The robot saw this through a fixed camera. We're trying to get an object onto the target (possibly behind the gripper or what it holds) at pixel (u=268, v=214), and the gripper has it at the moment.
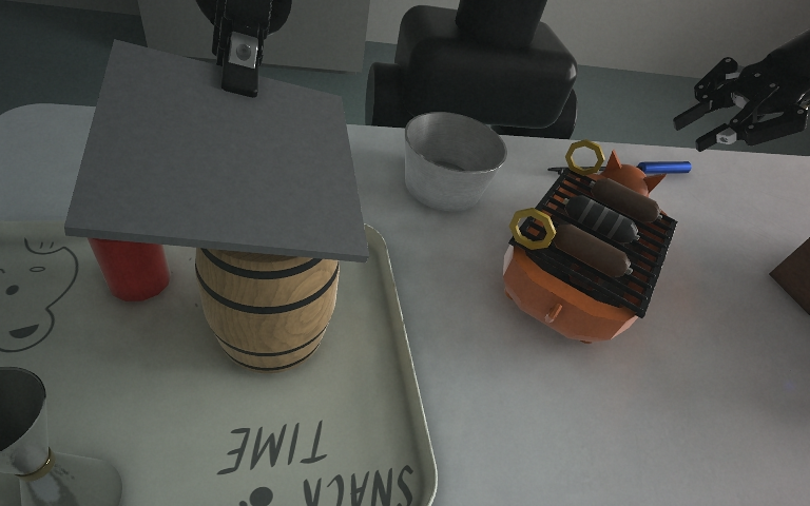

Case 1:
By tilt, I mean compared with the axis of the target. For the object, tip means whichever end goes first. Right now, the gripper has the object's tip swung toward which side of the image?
Left
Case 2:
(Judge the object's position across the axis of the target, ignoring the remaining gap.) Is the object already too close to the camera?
No
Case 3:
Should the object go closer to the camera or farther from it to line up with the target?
Closer
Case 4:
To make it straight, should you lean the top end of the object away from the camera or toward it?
away
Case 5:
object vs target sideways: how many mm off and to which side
15.4 mm, left
